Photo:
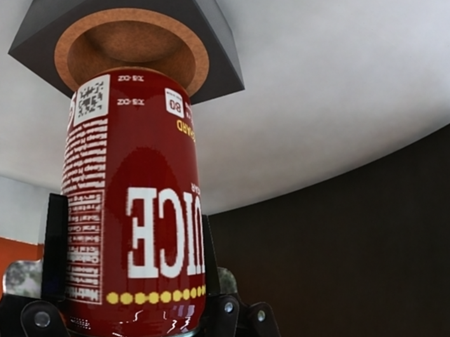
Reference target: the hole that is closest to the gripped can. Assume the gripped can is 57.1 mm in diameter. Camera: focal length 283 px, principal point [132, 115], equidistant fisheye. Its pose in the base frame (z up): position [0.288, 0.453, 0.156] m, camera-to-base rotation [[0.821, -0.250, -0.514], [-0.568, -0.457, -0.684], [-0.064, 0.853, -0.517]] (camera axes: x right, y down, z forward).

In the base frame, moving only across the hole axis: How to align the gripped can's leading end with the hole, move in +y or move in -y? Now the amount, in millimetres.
14.3 mm +y
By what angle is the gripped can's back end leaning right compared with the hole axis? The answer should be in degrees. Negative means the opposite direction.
3.7
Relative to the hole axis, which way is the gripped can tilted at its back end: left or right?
Right
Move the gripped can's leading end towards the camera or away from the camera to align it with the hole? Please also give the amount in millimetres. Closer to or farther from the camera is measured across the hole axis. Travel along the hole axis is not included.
17.3 mm towards
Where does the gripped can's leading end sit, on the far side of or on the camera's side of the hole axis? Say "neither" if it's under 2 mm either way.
Far side
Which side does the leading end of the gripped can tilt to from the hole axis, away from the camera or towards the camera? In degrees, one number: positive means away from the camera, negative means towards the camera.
-0.7
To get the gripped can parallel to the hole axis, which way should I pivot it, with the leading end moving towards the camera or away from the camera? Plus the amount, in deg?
0.7 degrees away
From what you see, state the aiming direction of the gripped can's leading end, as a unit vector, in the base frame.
[-0.04, 0.05, -1.00]
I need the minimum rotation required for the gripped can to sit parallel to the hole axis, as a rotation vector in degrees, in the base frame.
[-3, -3, 0]
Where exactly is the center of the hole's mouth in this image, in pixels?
[130, 70]
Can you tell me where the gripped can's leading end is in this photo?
[130, 97]
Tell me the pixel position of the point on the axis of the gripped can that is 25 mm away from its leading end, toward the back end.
[130, 143]
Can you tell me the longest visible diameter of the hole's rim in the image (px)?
129
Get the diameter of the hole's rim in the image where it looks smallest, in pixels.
84
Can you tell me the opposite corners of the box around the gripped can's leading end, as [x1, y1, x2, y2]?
[80, 65, 180, 121]
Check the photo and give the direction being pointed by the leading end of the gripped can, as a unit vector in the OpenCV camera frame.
[0.00, -0.86, 0.50]
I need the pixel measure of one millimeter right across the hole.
2.2
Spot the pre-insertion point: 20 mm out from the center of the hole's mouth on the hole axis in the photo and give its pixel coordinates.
[127, 107]
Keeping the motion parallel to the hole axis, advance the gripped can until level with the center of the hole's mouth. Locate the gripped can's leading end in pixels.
[131, 92]
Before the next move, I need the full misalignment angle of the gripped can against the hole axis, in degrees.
3.8
